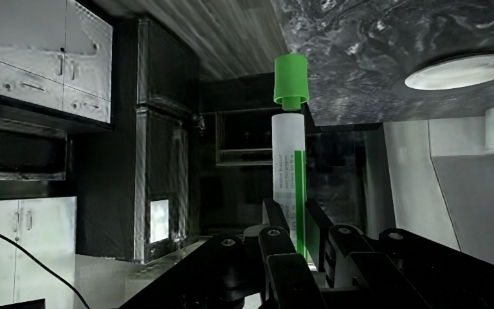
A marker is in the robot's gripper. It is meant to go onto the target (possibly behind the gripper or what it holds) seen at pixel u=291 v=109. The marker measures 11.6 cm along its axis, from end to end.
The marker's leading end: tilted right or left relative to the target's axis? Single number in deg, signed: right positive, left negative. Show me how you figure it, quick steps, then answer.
Leading end at (287, 115)
50 mm back along its center line: (290, 210)
If it were straight, that would be at (290, 210)
The difference has a component of 0.1 px right
At about 1.94 px/mm, that's 0.1 / 1.94 = 0.1 mm
Its tail end leans asin(0.1 / 50) = 0° that way
Final answer: 0
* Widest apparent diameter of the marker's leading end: 32 px
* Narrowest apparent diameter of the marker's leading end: 5 px
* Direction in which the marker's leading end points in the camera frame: [-0.02, -1.00, 0.03]
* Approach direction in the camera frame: [-0.01, -1.00, 0.09]
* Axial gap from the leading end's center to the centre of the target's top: 3.3 mm
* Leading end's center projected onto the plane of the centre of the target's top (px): (287, 109)
